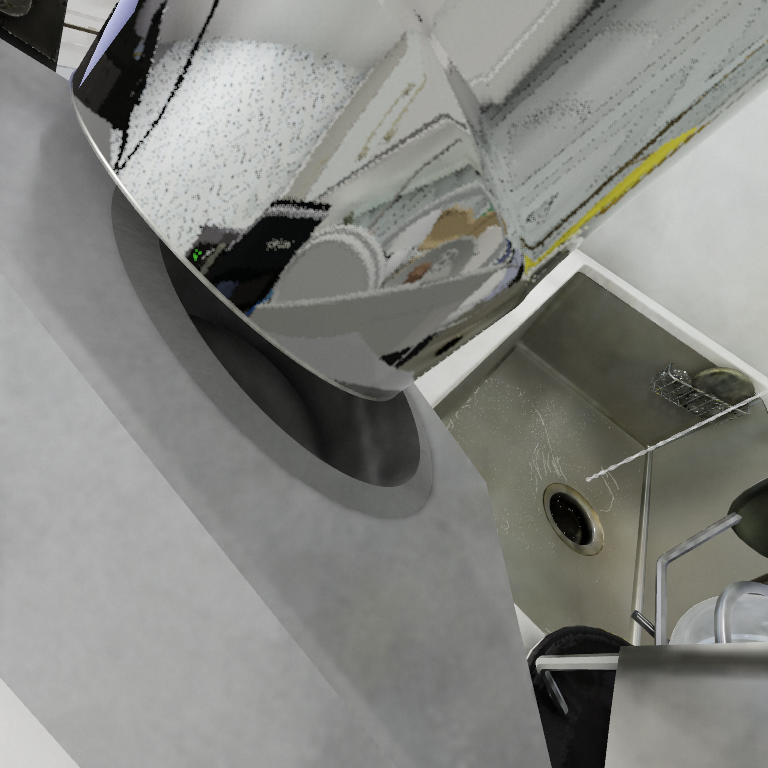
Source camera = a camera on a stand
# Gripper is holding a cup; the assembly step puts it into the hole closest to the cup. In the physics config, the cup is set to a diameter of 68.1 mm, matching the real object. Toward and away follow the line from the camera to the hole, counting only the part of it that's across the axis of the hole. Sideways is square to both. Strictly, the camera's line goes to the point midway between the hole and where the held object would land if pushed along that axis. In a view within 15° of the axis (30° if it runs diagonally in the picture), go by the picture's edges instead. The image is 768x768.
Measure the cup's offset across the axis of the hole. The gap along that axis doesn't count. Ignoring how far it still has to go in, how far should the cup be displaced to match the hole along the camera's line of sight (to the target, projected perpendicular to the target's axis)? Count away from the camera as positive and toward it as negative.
+1.6 mm
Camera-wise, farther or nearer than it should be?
Nearer
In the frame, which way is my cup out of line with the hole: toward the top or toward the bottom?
top
